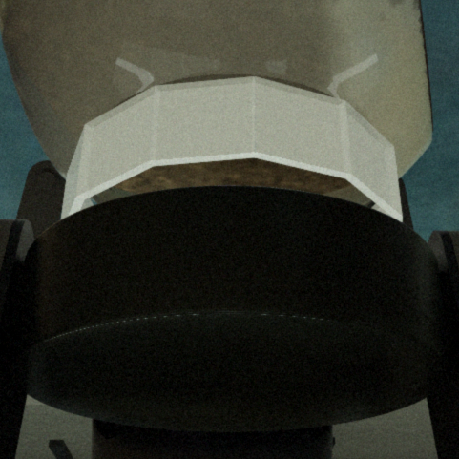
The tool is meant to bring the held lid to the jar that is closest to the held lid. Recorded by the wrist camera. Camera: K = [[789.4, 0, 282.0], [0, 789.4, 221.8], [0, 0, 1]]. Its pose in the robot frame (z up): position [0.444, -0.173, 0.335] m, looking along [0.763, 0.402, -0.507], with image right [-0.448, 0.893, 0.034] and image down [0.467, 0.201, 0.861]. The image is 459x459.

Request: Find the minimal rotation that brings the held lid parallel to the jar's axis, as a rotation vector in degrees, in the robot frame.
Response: [1, -4, 0]
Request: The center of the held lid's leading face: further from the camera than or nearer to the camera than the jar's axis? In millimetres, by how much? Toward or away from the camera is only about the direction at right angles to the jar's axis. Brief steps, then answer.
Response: Leading end at [234, 283], jar at [234, 252]
Gap along the axis ≈ 7.6 mm
Pushed straight on, it lands at [234, 242]
Its miss has a component of 10.4 px nearer to the camera
Scale that way ≈ 2.85 px/mm
Offset = 10.4 / 2.85 = 3.6 mm
So: 3.6 mm nearer
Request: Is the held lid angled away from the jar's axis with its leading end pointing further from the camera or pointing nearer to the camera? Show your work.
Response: If it were straight, the held lid would be seen about 64° from end-on
It's seen about 68° from end-on
Its rear end leans 68 - 64 = 4° further from the camera, so its leading end points nearer to the camera
So: nearer
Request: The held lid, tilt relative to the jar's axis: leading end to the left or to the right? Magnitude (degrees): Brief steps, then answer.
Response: Leading end at [234, 283]
10 mm back along its center line: [233, 342]
If it were straight, that would be at [234, 341]
The difference has a component of 0.9 px to the left
At about 6.44 px/mm, that's 0.9 / 6.44 = 0.1 mm
Its rear end leans asin(0.1 / 10) = 1° that way, so its leading end points to the right
So: 1° right
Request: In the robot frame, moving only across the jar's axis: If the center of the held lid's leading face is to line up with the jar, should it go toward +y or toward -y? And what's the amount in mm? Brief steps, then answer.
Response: Move to the right ≈ 0.0 mm, along [-0.40, 0.92, 0.00]
Move further from the camera ≈ 3.6 mm, along [0.92, 0.40, 0.00]
y: 0.0 × 0.92 + 3.6 × 0.4 = 1.4 mm
So: 1.4 mm +y
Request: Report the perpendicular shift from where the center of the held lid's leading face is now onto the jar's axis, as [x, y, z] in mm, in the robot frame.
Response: [3.3, 1.5, 0.0]
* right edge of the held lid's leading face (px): [432, 284]
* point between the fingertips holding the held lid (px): [234, 264]
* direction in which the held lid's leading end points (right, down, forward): [-0.02, -0.89, 0.45]
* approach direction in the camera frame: [-0.03, -0.86, 0.51]
